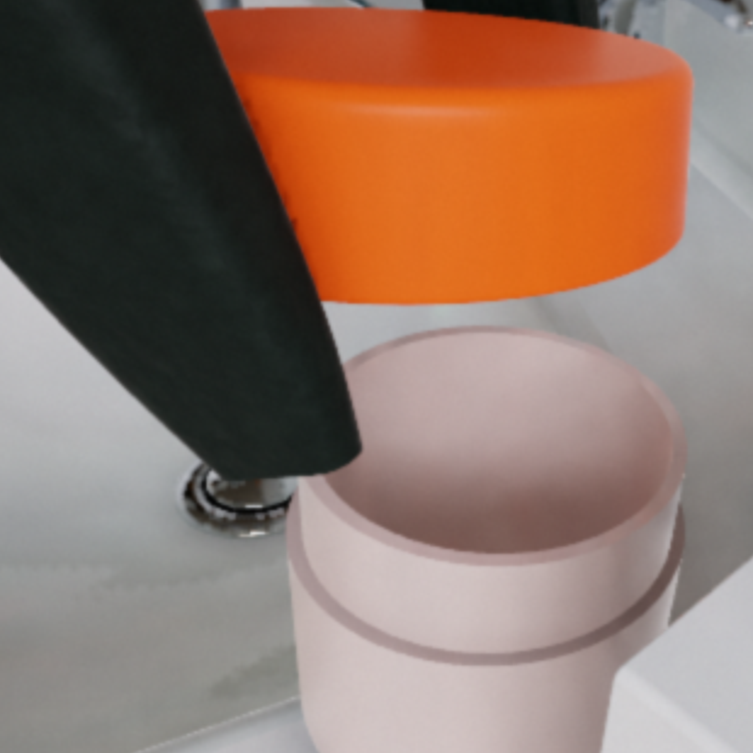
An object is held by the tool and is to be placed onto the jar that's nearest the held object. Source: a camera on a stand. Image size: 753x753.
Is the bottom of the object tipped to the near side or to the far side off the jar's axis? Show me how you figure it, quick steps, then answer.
If it were straight, the object would be seen about 63° from end-on
It's seen about 74° from end-on
Its upper end leans 74 - 63 = 11° to the far side, so its bottom points to the near side
Answer: near side
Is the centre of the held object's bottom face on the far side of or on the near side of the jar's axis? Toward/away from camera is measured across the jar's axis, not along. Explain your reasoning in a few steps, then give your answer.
Bottom at [426, 212], jar at [500, 428]
Gap along the axis ≈ 34.8 mm
Pushed straight on, it lands at [423, 462]
Its miss has a component of 35.7 px to the near side
Scale that way ≈ 4.92 px/mm
Offset = 35.7 / 4.92 = 7.3 mm
Answer: near side
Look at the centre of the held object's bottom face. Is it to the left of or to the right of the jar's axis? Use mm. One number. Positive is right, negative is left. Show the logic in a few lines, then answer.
Bottom at [426, 212], jar at [500, 428]
Gap along the axis ≈ 34.8 mm
Pushed straight on, it lands at [423, 462]
Its miss has a component of 76.0 px left
Scale that way ≈ 8.0 px/mm
Offset = 76.0 / 8.0 = 9.5 mm
Answer: -9.5
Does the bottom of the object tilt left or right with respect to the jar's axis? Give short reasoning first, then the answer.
Bottom at [426, 212]
10 mm back along its center line: [421, 117]
If it were straight, that would be at [427, 123]
The difference has a component of 6.8 px left
At about 10.35 px/mm, that's 6.8 / 10.35 = 0.7 mm
Its upper end leans asin(0.7 / 10) = 4° that way, so its bottom points right
Answer: right
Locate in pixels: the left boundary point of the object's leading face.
[139, 207]
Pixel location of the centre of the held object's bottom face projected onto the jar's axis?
[516, 190]
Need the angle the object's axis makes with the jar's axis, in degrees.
11 degrees
